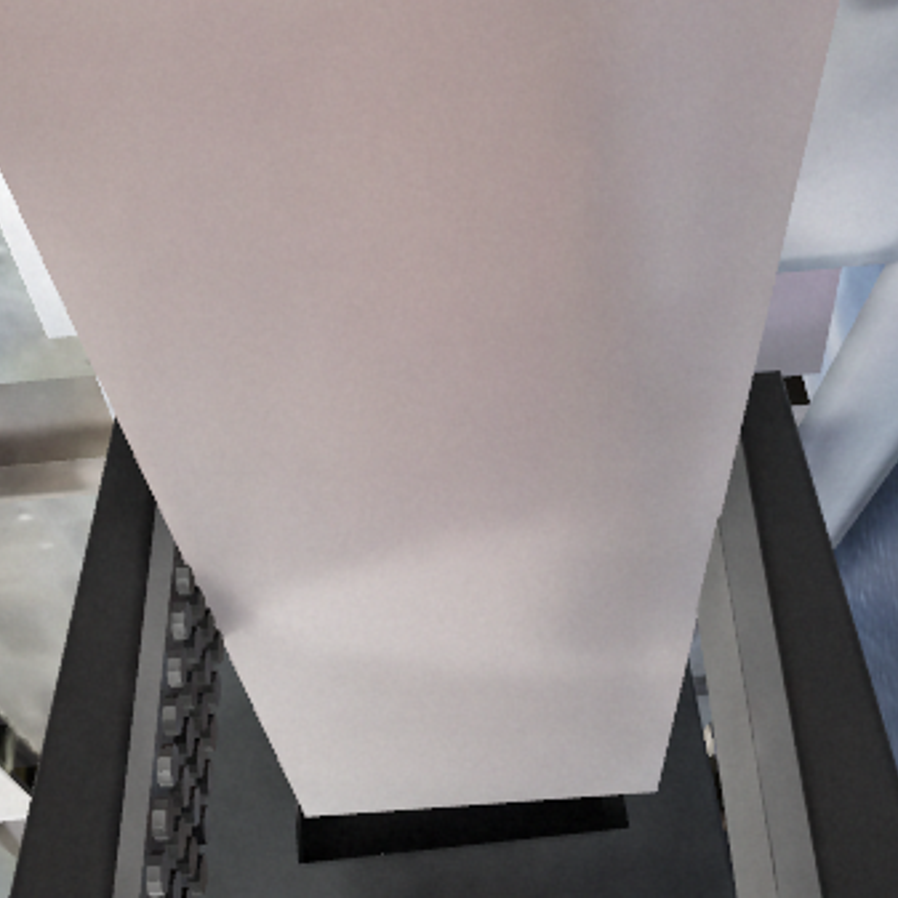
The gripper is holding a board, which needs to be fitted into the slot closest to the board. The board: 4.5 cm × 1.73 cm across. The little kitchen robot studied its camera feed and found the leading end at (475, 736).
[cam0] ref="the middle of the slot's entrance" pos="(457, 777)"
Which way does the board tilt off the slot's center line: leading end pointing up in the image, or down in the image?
Down
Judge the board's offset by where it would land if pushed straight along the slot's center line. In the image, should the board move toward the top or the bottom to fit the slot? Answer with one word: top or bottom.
bottom
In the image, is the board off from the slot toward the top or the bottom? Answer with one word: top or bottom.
top
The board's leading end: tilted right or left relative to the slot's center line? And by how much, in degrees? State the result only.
5° right
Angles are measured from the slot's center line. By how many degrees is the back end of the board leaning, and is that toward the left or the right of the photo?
5°, toward the left.
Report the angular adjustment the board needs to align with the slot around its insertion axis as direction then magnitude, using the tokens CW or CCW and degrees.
CCW 3
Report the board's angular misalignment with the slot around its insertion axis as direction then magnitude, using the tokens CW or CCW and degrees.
CW 3
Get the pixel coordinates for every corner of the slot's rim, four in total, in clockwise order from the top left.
(289, 728), (606, 696), (629, 828), (298, 864)
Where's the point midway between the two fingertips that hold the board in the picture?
(451, 440)
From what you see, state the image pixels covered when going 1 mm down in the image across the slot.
7.4
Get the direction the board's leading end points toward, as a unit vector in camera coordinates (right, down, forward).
[0.07, 0.58, 0.81]
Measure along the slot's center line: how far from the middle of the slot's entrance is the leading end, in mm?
Unclear when looking along the axis: roughly 14 to 37 mm. A look from the side would settle it.
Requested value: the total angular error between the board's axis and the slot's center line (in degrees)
6
